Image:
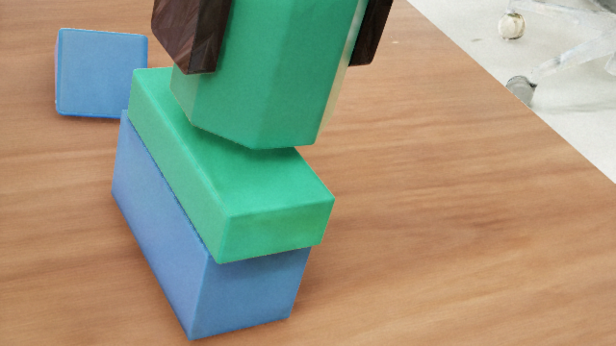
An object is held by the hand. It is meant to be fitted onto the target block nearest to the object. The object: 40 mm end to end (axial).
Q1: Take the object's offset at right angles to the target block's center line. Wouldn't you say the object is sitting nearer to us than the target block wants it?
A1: No
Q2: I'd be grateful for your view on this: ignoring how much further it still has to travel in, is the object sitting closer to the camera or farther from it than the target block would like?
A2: farther
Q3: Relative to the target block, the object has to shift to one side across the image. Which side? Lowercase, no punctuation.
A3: left
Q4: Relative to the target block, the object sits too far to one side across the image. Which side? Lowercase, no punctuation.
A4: right
